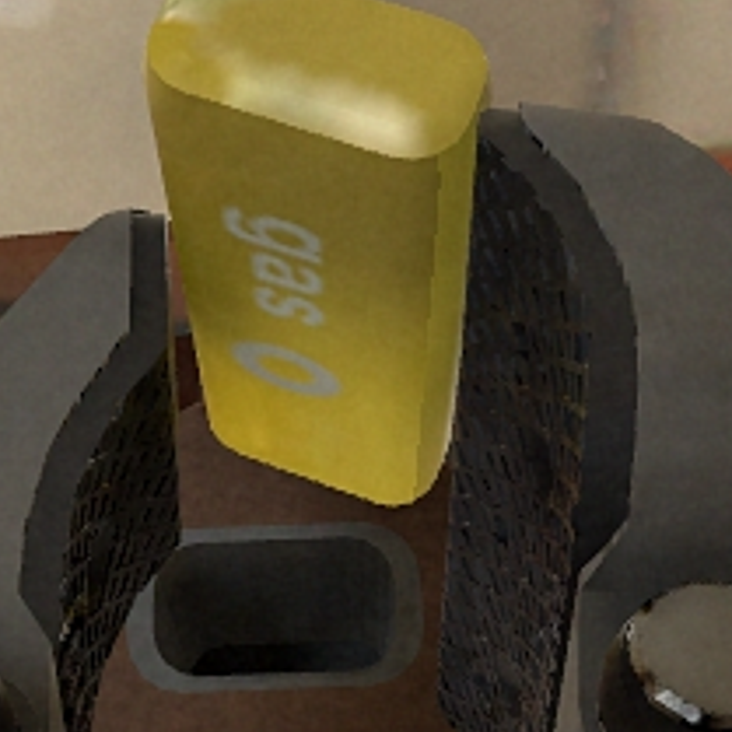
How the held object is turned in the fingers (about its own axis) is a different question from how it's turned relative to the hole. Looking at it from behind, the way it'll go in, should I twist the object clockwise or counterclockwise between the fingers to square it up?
counterclockwise
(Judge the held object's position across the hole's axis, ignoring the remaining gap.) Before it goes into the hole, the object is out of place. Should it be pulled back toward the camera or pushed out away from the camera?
Pulled back
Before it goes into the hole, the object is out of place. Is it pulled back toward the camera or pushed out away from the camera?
Pushed out
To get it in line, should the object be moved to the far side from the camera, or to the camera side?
To the camera side, 11 mm.
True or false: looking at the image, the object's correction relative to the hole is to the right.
False
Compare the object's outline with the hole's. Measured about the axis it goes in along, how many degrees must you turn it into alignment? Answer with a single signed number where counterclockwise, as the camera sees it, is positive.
+23 degrees
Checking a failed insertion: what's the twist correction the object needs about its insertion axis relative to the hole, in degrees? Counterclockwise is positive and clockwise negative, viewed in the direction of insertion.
23°
